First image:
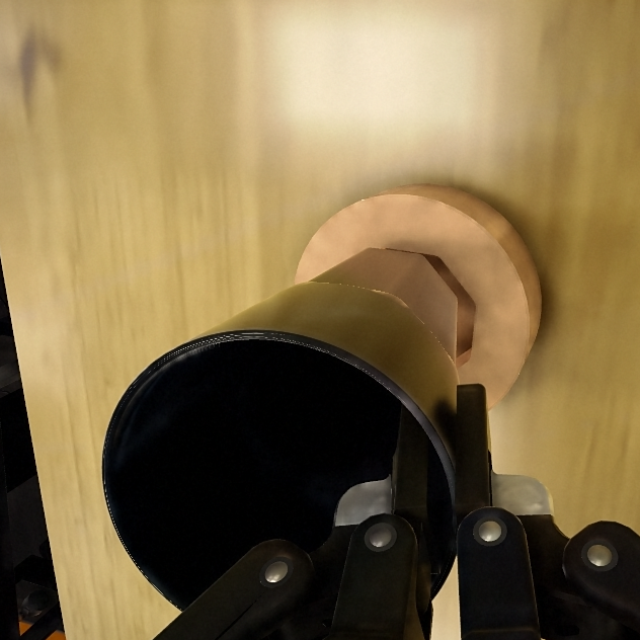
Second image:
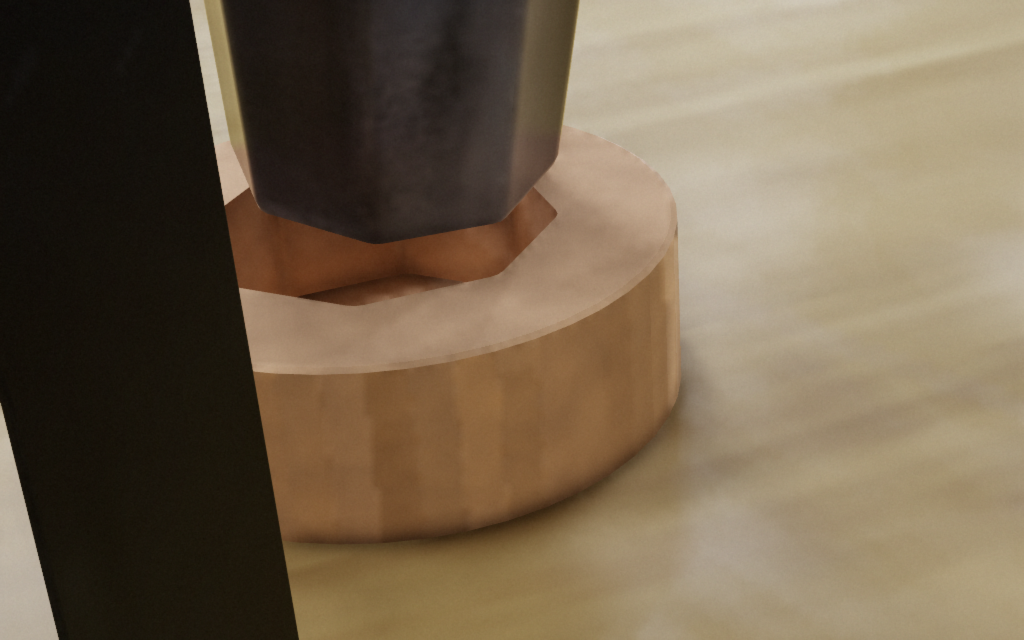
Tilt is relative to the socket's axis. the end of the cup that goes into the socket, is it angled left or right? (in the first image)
left
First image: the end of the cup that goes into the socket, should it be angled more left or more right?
right
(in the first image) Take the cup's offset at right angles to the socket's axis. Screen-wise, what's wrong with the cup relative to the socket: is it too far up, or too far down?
It's too far up on the screen.
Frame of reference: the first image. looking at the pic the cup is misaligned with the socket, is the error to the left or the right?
to the left
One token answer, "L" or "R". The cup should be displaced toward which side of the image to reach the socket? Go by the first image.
R
